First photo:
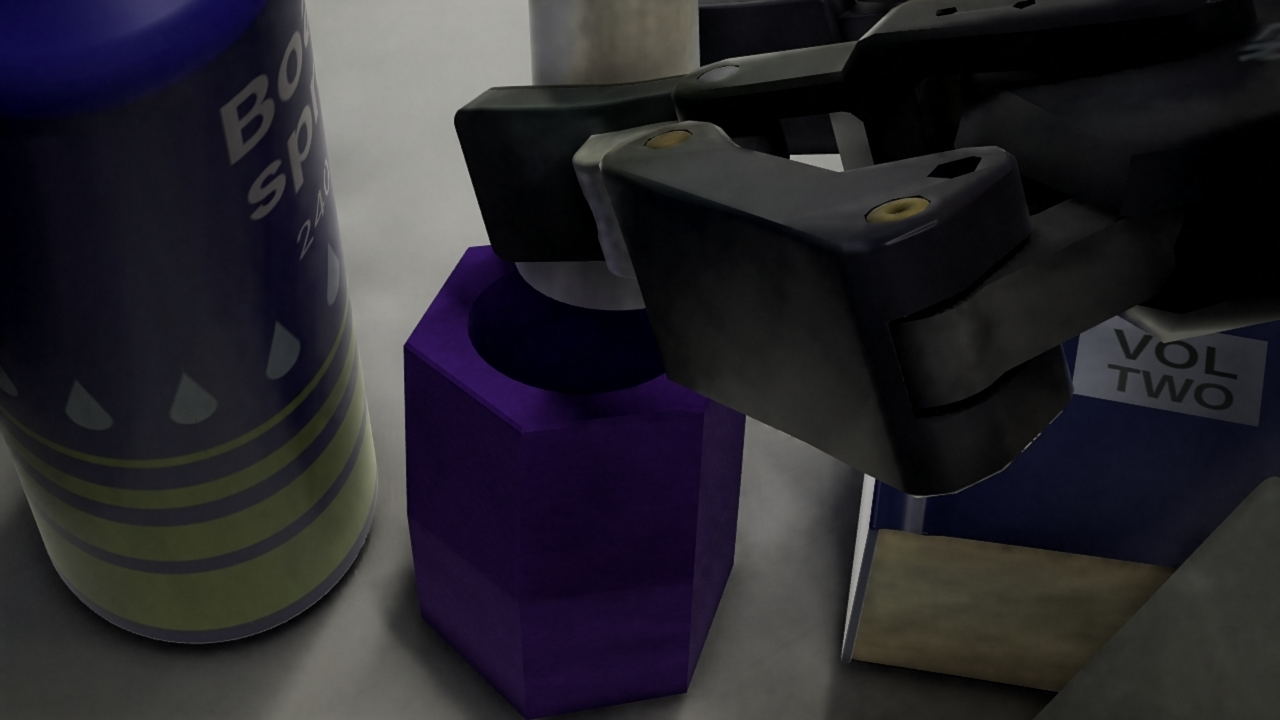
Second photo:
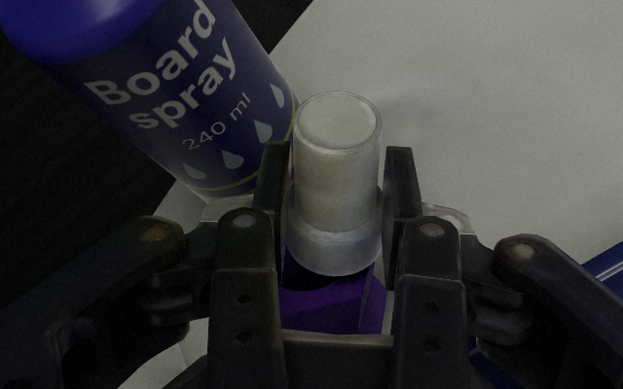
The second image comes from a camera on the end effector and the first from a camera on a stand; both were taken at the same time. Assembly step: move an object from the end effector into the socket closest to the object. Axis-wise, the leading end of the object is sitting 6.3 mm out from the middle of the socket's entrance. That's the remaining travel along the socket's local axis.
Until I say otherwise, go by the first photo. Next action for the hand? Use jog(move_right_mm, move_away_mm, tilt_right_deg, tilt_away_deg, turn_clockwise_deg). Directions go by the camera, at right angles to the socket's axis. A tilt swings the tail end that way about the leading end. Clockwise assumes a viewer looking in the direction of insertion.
jog(-5.1, -7.8, 4, -3, 0)
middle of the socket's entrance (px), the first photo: [581, 324]
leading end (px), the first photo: [621, 253]
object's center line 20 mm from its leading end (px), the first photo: [617, 123]
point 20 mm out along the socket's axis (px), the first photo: [584, 199]
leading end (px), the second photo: [334, 235]
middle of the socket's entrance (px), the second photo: [303, 245]
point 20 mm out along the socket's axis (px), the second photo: [301, 208]
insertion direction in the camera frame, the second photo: [0.01, 0.57, 0.82]
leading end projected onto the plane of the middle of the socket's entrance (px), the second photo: [334, 246]
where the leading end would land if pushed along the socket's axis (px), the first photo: [620, 291]

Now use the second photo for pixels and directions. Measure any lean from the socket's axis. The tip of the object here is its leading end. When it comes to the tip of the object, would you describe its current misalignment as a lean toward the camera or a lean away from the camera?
Toward
